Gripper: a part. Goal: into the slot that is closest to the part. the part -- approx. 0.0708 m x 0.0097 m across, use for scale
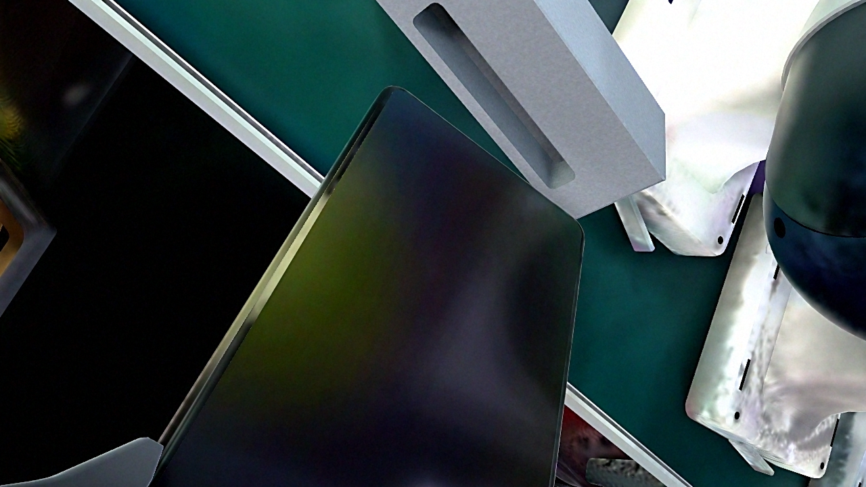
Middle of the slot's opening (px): (499,103)
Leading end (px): (485,164)
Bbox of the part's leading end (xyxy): [380, 80, 583, 238]
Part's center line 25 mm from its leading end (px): (466,220)
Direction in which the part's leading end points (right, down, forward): [0.25, -0.66, 0.71]
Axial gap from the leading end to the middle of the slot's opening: 27 mm
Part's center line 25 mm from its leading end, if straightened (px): (466,221)
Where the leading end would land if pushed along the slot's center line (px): (501,114)
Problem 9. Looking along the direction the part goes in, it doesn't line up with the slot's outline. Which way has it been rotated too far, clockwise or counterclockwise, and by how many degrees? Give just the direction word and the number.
counterclockwise 14
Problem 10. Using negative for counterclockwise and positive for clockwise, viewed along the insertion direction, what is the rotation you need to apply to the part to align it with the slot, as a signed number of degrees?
+14°
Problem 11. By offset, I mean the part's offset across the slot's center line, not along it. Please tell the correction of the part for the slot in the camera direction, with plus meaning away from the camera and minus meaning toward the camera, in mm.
-4 mm
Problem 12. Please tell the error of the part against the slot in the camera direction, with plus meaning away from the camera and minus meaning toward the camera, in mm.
+4 mm
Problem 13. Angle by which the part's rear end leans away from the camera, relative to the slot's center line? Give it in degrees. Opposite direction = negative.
0
